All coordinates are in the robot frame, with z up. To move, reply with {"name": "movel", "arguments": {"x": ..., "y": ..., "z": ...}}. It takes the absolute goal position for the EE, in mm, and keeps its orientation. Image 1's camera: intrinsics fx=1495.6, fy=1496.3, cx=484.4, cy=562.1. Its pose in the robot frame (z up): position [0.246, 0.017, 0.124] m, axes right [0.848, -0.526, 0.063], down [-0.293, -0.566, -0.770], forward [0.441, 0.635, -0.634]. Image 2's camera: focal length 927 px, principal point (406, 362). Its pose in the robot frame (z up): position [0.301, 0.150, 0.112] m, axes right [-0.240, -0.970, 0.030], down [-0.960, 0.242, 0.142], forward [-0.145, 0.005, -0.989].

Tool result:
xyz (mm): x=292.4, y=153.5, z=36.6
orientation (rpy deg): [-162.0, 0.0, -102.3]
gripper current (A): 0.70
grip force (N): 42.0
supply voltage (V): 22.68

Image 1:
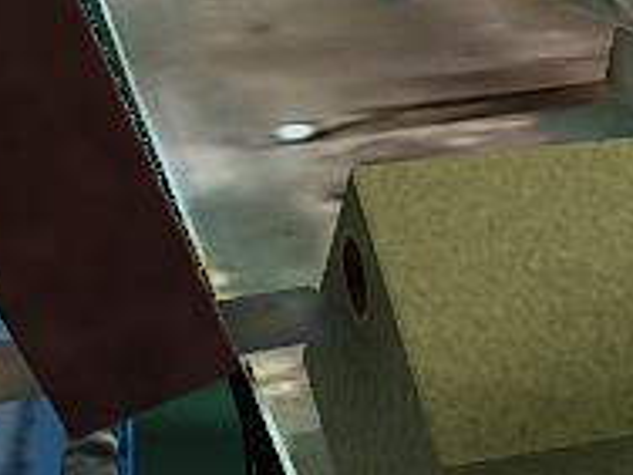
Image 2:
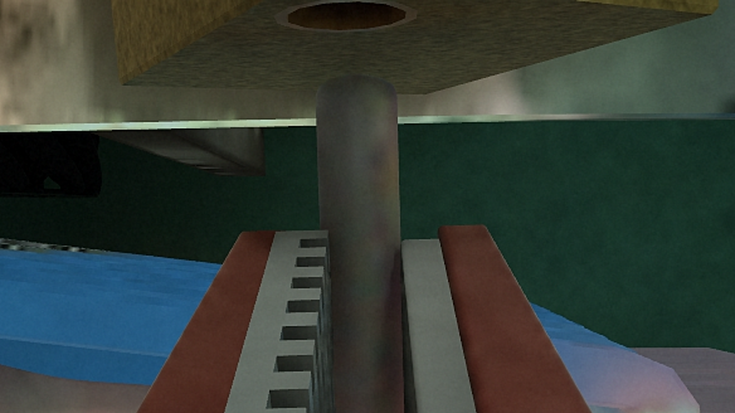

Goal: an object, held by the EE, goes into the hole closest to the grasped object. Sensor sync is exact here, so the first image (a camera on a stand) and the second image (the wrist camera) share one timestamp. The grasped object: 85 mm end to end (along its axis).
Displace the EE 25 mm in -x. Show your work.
Now at x=292.4, y=153.5, z=36.6
Move by x=-25.0, y=0.0, z=0.0
x: 292.4 - 25.0 = 267.4
y: 153.5 + 0.0 = 153.5
z: 36.6 + 0.0 = 36.6
=> {"name": "movel", "arguments": {"x": 267.4, "y": 153.5, "z": 36.6}}
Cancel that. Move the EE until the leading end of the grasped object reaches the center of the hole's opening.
{"name": "movel", "arguments": {"x": 295.8, "y": 153.1, "z": 40.2}}
